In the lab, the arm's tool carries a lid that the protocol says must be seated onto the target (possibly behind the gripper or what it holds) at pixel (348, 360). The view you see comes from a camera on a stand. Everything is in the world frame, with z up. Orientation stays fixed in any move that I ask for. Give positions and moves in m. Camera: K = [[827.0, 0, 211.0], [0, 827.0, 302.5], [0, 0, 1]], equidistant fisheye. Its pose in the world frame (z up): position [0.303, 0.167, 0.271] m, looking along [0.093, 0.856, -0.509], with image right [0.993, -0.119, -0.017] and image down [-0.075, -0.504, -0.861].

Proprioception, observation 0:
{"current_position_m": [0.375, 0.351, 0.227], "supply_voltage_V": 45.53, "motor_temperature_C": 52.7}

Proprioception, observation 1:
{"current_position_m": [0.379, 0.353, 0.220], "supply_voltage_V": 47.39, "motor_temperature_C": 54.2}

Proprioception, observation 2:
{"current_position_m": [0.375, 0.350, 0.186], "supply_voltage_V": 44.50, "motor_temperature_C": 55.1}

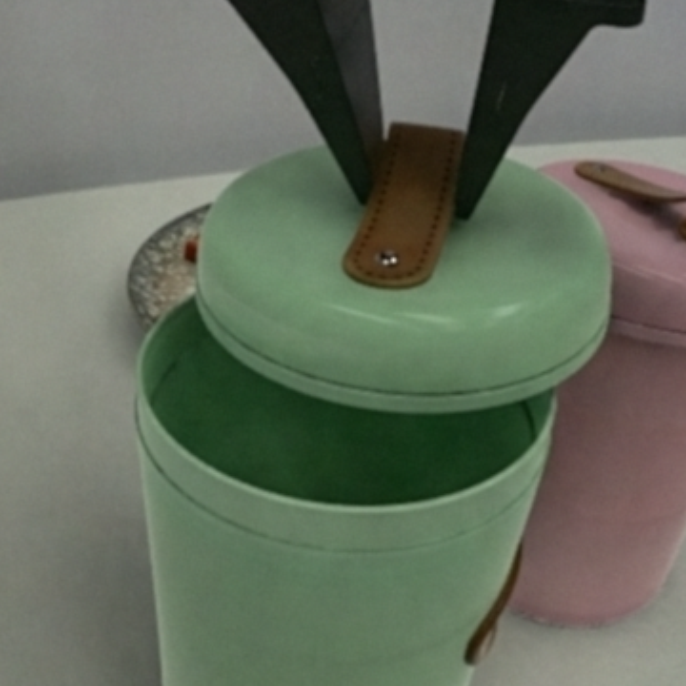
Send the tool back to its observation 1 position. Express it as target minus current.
[0.004, 0.003, 0.034]

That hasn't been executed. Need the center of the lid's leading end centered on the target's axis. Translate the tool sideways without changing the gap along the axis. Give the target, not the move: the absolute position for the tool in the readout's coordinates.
[0.353, 0.325, 0.186]
